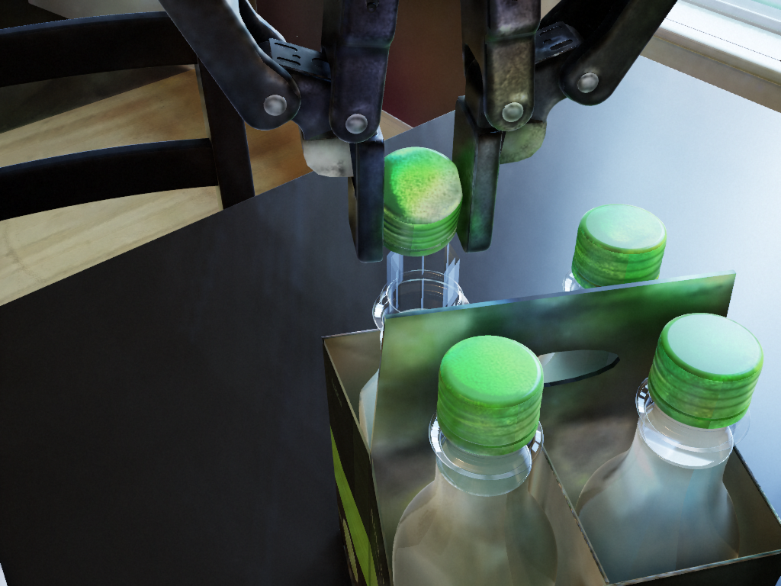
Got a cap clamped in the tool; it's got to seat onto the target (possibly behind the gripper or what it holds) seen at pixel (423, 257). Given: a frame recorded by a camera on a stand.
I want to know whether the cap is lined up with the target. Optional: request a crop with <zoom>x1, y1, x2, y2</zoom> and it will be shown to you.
<zoom>330, 150, 510, 330</zoom>
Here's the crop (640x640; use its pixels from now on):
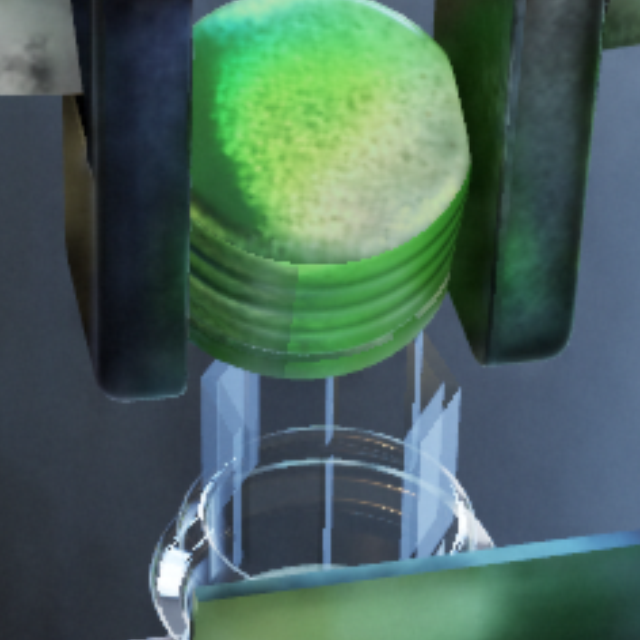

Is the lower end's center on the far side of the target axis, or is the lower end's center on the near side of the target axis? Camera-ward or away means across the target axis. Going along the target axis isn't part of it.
Far side

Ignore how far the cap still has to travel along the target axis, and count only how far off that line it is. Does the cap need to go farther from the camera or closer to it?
Closer to the camera, by 7.9 mm.

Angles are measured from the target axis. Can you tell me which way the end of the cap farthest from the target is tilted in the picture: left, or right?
Right

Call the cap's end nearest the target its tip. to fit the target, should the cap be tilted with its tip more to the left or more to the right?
right

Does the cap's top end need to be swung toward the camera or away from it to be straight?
The top end needs to be swung away from the camera.

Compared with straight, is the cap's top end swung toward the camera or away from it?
The top end is swung toward the camera.

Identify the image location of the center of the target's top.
(329, 381)

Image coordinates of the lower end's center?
(294, 241)

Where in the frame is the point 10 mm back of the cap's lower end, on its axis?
(304, 173)

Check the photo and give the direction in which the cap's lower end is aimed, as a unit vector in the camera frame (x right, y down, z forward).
[-0.05, 0.45, 0.89]

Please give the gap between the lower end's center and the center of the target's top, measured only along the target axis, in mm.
8.0

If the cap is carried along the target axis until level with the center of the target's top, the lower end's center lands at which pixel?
(294, 322)

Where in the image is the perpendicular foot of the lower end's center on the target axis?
(331, 300)

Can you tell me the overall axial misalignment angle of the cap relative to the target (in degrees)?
23
